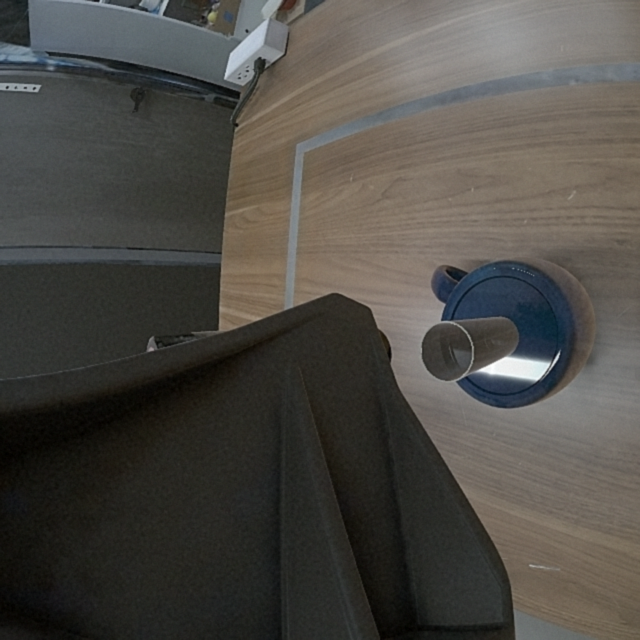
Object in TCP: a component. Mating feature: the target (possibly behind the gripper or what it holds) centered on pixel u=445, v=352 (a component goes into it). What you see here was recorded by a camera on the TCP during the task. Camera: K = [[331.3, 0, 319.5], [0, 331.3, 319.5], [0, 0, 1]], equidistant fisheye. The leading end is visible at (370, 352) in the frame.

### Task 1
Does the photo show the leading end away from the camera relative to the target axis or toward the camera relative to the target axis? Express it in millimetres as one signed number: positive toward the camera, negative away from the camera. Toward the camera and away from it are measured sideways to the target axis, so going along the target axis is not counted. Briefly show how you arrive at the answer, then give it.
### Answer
Leading end at (370, 352), target at (445, 352)
Gap along the axis ≈ 17.4 mm
Pushed straight in, it lands at (404, 346)
Its miss has a component of 39.7 px away from the camera
Scale that way ≈ 2.66 px/mm
Offset = 39.7 / 2.66 = 14.9 mm
Final answer: -14.9

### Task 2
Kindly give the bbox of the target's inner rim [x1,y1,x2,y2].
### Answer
[420, 322, 472, 380]

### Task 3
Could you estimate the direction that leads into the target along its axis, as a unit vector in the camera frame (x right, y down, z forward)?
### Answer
[0.75, -0.04, 0.66]

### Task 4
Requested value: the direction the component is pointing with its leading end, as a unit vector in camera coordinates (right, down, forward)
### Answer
[0.75, -0.04, 0.66]
